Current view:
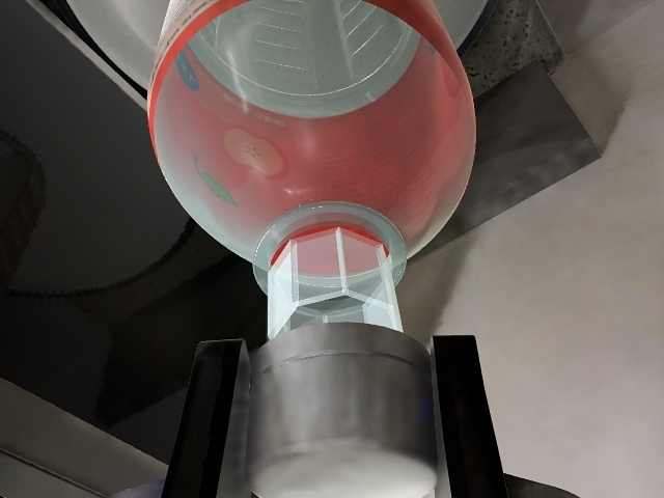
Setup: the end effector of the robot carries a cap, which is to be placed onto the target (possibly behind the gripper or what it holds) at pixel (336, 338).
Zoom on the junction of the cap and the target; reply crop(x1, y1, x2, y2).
crop(170, 108, 560, 498)
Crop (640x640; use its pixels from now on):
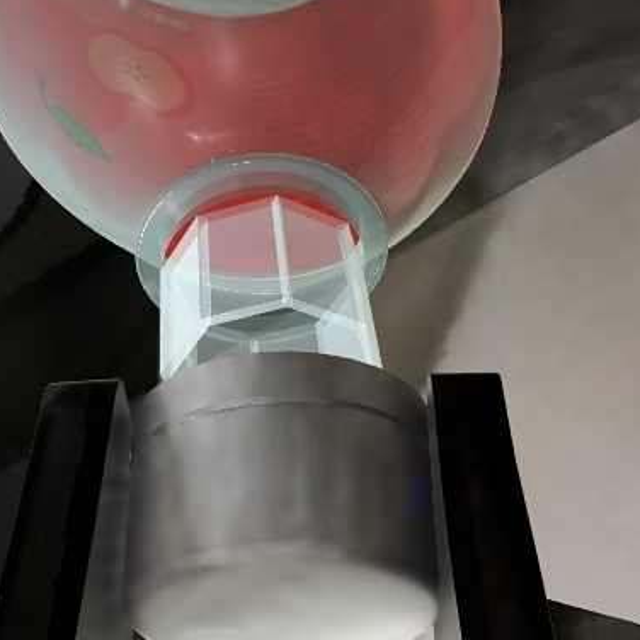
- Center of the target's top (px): [273, 378]
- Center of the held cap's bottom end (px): [281, 428]
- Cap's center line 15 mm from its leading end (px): [284, 567]
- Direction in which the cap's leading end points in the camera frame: [-0.01, -0.78, 0.63]
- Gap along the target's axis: 10 mm
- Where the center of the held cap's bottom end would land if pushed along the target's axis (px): [274, 359]
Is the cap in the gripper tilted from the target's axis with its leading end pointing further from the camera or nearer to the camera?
Nearer
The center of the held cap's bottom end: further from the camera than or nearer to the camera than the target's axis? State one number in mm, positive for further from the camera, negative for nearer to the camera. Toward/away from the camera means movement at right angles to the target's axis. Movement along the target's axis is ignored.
-3
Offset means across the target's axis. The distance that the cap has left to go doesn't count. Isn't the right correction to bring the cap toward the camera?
No
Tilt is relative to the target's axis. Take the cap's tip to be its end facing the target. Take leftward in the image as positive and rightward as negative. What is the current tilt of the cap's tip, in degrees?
-3.8°
